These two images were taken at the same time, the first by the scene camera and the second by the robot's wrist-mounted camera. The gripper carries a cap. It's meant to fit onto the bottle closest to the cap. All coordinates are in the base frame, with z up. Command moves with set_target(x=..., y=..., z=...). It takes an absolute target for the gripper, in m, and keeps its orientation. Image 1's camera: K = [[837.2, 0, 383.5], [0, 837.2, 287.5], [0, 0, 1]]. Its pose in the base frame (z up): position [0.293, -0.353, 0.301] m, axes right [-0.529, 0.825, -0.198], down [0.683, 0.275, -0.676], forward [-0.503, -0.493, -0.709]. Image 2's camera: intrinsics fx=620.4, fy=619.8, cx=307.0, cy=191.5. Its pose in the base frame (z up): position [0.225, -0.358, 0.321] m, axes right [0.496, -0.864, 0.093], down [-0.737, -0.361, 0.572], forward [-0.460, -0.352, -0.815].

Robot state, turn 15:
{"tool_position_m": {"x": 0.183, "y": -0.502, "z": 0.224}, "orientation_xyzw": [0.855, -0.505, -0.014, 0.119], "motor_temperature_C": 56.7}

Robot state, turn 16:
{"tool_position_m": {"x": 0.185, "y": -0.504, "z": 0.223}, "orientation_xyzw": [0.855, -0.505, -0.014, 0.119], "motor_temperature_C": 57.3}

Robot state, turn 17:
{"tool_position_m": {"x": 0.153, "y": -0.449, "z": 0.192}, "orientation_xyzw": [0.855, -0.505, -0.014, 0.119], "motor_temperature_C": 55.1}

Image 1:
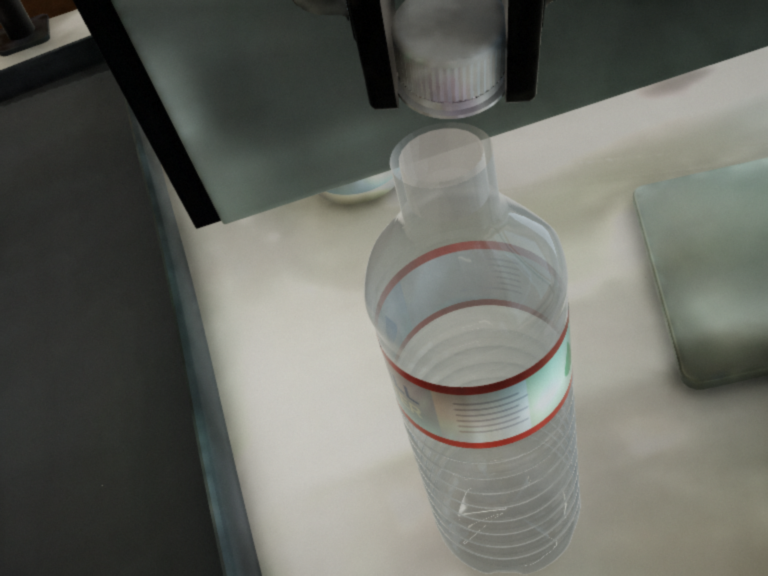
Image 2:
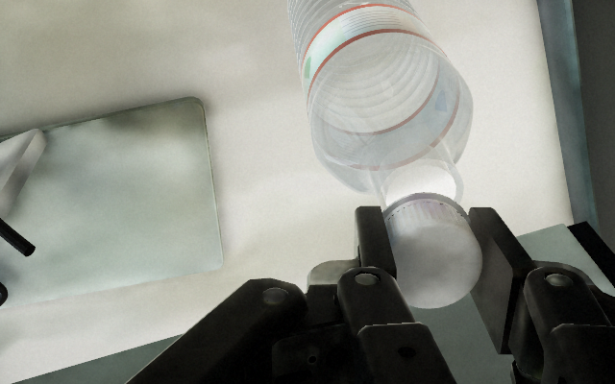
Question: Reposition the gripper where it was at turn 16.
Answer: set_target(x=0.185, y=-0.504, z=0.223)
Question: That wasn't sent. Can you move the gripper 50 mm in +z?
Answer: set_target(x=0.153, y=-0.449, z=0.242)
